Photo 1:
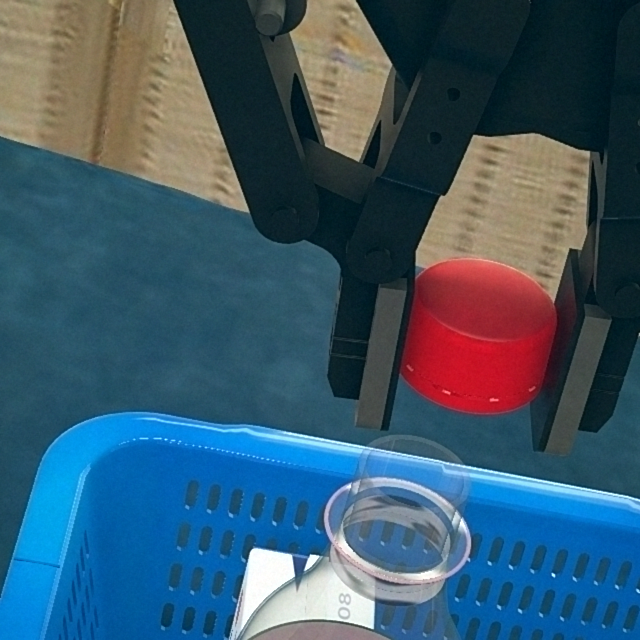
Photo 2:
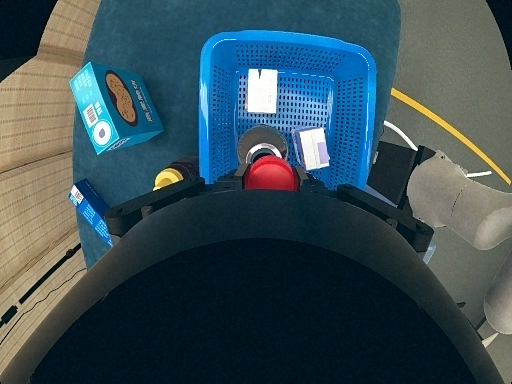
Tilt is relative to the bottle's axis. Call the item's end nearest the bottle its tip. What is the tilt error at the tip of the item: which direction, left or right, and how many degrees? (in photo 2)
Right, 3.2°
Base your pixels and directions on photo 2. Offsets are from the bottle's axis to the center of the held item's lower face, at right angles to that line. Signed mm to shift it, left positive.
4 mm
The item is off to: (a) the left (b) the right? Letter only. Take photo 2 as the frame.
b
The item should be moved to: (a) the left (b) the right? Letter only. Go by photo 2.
a
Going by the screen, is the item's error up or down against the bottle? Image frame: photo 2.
The error is down on the screen.
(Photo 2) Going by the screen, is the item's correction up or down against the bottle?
The correction is up on the screen.
